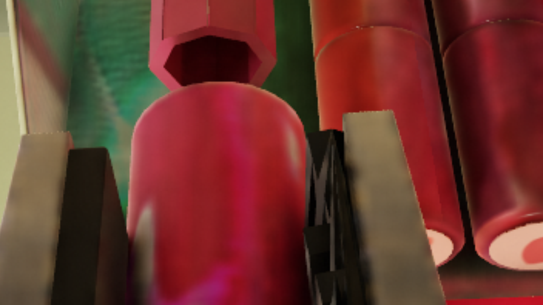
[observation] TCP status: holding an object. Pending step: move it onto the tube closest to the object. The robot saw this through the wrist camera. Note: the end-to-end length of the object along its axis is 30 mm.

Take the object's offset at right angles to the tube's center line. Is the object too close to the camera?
No.

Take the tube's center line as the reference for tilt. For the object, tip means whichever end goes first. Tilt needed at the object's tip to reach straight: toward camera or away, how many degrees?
Toward, 11.7°

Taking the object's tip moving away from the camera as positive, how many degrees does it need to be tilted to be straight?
-11.7°
